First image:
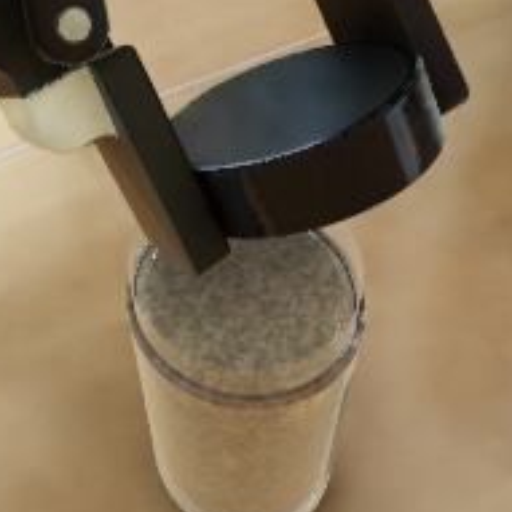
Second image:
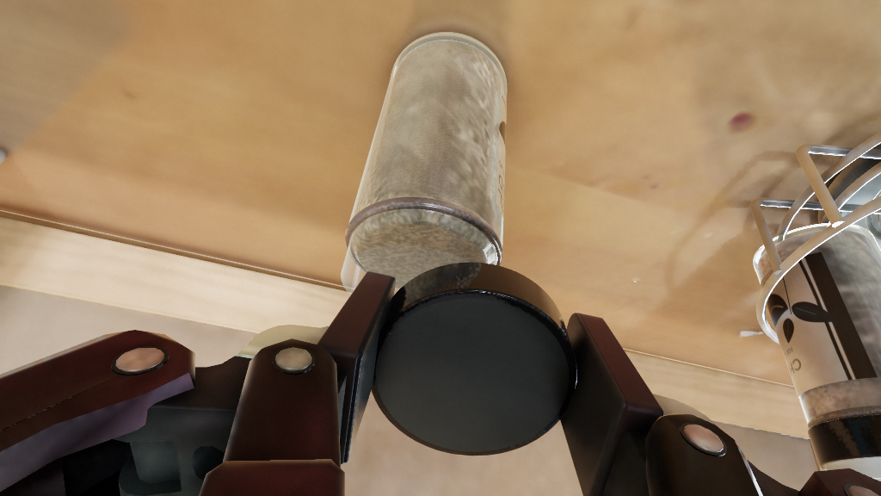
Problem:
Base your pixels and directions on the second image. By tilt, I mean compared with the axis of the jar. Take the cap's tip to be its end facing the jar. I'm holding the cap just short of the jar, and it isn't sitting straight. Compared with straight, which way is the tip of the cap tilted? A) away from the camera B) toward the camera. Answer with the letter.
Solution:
A
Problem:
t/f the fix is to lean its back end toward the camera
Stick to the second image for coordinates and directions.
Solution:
false
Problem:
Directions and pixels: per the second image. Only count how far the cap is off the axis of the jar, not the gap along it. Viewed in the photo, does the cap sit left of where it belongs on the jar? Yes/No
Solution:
No
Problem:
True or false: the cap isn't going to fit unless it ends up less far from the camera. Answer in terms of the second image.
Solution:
False
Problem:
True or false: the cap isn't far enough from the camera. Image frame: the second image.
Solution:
True
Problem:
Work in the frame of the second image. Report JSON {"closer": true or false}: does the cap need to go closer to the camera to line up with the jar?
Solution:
{"closer": false}
